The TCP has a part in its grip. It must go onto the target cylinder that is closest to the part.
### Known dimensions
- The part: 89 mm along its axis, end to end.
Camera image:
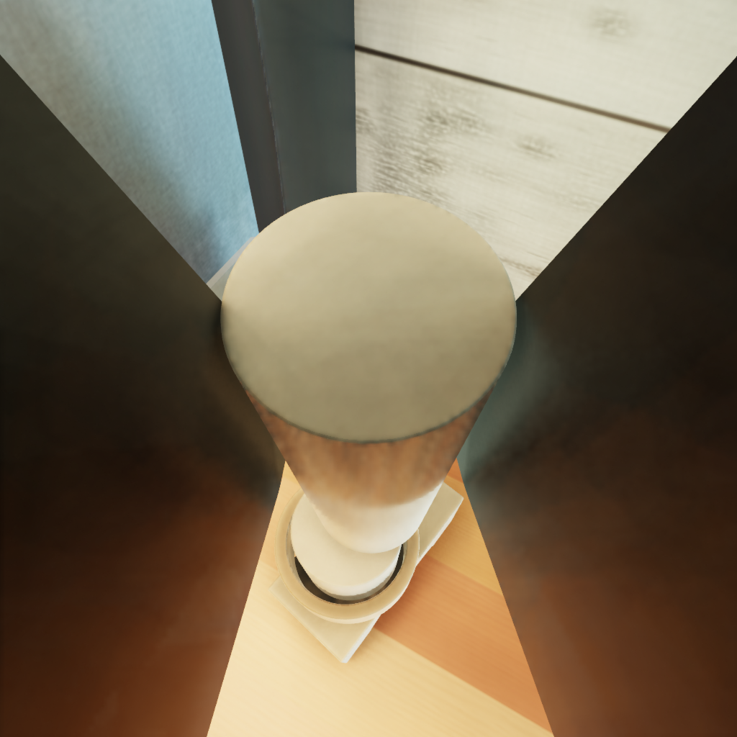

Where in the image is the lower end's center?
(371, 494)
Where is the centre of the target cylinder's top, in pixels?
(347, 526)
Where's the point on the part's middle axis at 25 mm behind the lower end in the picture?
(371, 469)
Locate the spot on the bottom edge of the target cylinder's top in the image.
(345, 588)
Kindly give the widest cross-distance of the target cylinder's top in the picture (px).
117
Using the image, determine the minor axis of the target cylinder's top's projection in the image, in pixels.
111
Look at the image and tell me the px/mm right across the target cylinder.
3.9
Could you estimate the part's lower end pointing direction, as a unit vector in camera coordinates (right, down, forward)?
[0.01, 0.44, 0.90]
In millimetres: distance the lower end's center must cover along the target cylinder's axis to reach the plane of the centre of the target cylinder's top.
Can't tell exactly when looking along the axis: about 0 to 14 mm. A side view would settle it.
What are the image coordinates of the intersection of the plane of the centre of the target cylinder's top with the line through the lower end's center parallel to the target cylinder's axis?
(371, 497)
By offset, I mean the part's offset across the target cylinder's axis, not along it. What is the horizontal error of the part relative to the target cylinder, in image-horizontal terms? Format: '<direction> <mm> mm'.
right 6 mm
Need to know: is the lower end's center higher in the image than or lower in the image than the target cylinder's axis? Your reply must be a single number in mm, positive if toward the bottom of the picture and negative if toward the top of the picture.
-7
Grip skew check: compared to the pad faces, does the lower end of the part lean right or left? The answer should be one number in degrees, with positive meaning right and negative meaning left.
0
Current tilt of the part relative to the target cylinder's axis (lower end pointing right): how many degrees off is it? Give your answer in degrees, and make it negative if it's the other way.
0
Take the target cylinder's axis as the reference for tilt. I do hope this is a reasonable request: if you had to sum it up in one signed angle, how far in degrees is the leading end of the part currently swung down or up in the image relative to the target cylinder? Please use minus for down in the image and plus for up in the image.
+5°
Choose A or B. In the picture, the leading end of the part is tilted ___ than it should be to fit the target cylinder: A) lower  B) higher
B
